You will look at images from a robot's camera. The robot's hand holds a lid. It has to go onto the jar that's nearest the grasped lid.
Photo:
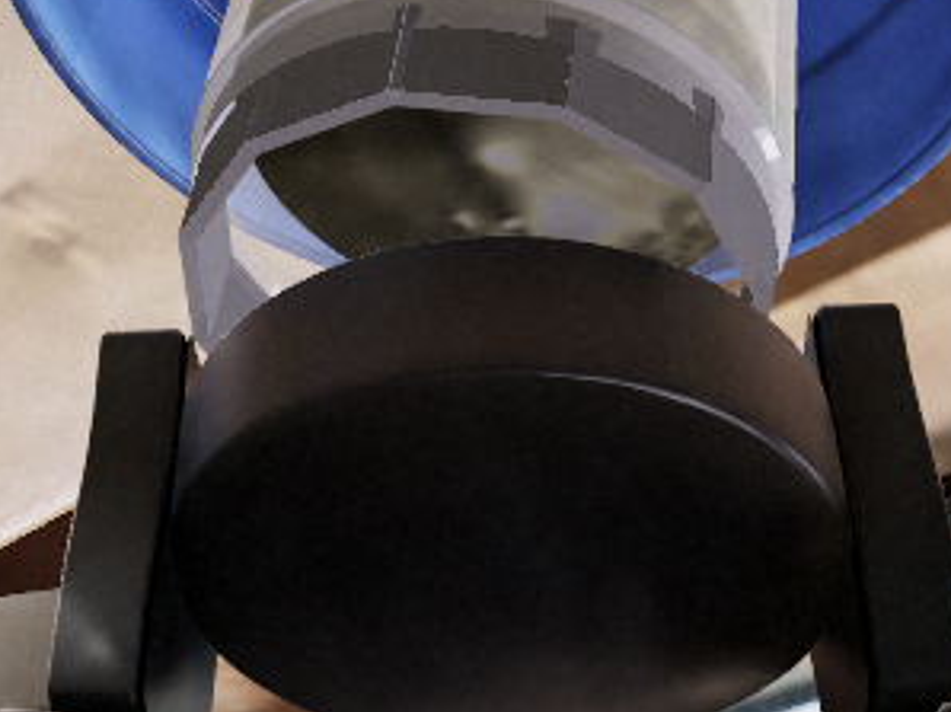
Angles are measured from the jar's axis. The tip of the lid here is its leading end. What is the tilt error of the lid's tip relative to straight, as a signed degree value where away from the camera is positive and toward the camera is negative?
+3°
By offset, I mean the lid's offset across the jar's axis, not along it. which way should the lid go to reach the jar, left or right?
left
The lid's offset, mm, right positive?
4.5 mm
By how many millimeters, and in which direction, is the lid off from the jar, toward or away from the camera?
11.4 mm away from the camera
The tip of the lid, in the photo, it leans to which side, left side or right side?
left
